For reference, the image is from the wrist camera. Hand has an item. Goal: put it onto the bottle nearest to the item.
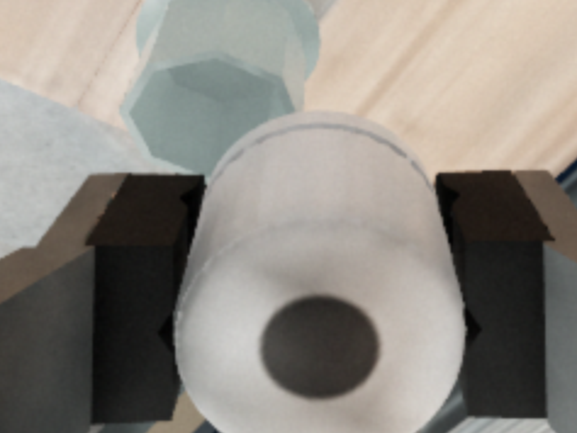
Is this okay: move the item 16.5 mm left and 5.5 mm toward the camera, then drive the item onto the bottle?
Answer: Not yet. Tilt the item's tail end 14 degrees away from the camera, pivoting on its leading end. Then make that move, and guide it straight on.
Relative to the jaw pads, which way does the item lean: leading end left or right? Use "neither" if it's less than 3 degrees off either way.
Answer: neither
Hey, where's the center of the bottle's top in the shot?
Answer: (211, 121)
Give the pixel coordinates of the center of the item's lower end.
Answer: (320, 215)
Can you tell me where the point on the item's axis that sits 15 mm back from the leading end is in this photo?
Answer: (319, 325)
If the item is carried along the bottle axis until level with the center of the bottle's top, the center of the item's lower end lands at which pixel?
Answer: (321, 158)
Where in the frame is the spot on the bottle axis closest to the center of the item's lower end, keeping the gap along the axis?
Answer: (198, 177)
